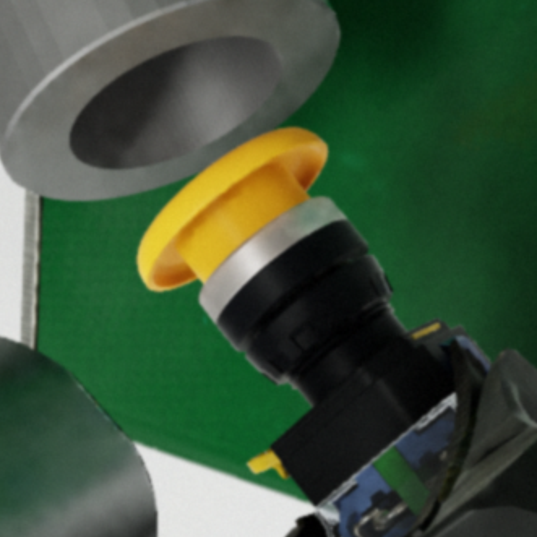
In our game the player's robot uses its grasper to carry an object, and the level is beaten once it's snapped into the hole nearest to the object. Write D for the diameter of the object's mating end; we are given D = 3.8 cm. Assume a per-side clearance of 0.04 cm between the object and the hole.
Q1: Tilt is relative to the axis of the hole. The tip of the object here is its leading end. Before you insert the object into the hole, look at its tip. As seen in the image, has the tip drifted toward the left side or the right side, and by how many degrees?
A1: The left side, 13 degrees

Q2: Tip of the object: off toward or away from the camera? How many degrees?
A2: Toward, 3°

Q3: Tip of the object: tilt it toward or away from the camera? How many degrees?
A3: Away, 3°
